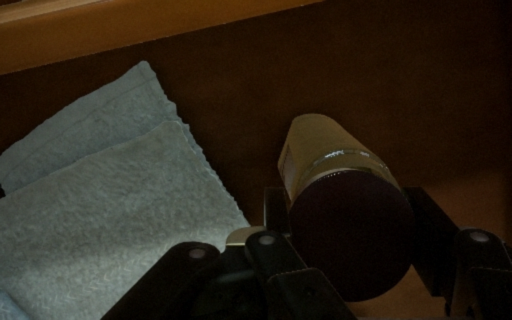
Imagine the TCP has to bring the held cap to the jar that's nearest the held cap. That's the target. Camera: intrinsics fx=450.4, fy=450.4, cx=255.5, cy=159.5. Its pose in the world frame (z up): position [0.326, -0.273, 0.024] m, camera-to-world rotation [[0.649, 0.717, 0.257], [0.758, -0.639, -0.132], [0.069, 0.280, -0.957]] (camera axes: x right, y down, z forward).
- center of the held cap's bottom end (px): (344, 230)
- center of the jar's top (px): (353, 209)
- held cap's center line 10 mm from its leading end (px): (350, 235)
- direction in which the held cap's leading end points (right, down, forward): [0.01, -0.02, 1.00]
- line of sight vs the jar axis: 28°
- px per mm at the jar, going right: 2.6
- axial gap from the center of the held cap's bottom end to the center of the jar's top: 12.9 mm
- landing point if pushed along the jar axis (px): (336, 215)
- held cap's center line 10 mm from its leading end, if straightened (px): (352, 243)
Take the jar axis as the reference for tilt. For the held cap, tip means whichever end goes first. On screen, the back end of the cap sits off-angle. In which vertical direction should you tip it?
Down
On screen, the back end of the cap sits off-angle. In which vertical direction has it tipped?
Up
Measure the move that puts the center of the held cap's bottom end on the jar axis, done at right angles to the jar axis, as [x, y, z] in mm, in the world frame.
[2.5, 6.7, 0.0]
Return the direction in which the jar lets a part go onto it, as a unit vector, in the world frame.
[0.00, 0.00, -1.00]
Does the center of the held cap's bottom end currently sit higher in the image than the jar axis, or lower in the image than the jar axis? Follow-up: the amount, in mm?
lower, 2.5 mm
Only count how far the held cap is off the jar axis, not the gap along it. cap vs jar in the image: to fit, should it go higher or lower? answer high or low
high
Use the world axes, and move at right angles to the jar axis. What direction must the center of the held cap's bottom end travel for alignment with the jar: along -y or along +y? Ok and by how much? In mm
+y, 6.7 mm
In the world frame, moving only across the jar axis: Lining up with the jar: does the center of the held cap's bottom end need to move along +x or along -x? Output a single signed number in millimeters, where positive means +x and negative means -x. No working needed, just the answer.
2.5
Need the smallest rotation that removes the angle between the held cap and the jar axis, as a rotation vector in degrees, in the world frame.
[7, 14, 0]
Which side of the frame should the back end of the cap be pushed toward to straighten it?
Right
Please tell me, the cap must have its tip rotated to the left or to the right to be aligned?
To the left.
